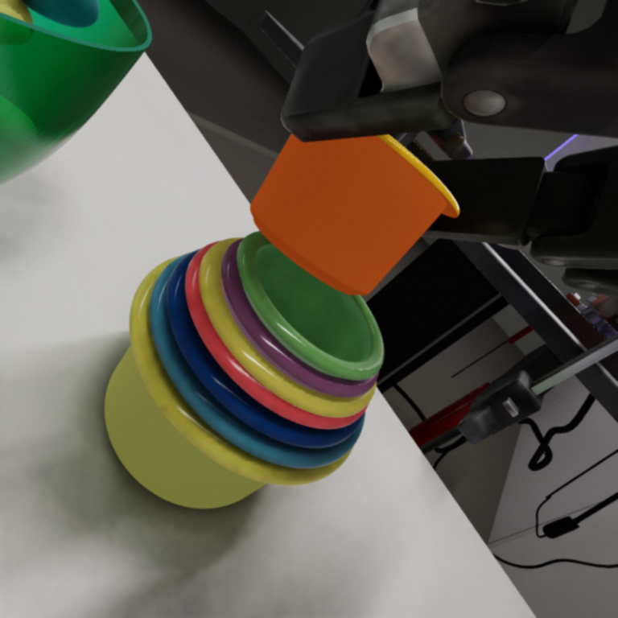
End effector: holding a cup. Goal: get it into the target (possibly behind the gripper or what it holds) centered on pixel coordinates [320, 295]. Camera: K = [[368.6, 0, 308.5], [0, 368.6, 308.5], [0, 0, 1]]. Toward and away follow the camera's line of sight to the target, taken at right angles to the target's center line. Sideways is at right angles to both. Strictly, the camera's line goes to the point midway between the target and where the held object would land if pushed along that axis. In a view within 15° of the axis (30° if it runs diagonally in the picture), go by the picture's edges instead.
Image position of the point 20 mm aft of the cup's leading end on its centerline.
[349, 196]
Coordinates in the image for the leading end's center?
[307, 255]
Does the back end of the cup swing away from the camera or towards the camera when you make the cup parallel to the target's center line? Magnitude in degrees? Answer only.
11.3° towards
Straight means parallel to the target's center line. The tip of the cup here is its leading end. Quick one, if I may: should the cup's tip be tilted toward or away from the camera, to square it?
Away
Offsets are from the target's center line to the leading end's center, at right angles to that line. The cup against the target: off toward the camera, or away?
away
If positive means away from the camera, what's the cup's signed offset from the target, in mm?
+1.1 mm
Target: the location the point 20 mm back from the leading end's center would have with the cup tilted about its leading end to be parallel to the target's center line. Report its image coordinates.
[354, 203]
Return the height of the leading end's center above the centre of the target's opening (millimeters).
5.8
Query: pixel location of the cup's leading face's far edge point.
[317, 250]
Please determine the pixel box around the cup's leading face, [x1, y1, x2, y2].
[248, 213, 361, 299]
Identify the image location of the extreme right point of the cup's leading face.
[361, 296]
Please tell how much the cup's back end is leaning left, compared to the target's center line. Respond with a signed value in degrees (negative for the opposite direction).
7.1
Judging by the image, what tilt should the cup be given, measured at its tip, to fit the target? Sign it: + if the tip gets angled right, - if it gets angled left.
-7.1°
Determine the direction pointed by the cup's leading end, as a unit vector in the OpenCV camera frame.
[-0.58, 0.76, 0.29]
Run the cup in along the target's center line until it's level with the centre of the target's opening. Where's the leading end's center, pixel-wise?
[294, 268]
